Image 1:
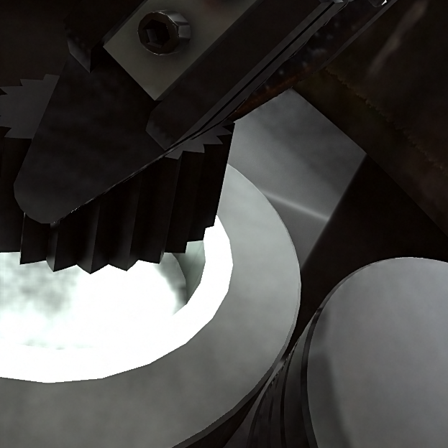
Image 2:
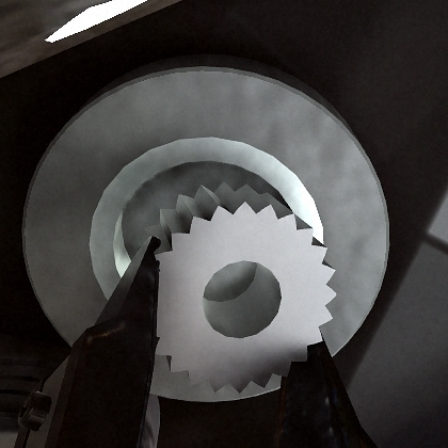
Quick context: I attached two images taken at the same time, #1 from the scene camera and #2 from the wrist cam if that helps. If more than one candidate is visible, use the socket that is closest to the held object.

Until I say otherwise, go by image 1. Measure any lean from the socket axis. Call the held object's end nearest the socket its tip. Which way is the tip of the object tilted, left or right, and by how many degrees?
Right, 10 degrees

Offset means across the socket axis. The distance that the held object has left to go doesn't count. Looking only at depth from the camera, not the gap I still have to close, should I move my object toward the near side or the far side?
Toward the near side.

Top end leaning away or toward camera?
away

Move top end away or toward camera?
toward

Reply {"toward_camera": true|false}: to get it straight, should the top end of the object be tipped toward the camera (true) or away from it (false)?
{"toward_camera": true}

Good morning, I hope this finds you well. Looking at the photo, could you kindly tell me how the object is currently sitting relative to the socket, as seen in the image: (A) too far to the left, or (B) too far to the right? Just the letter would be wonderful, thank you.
B
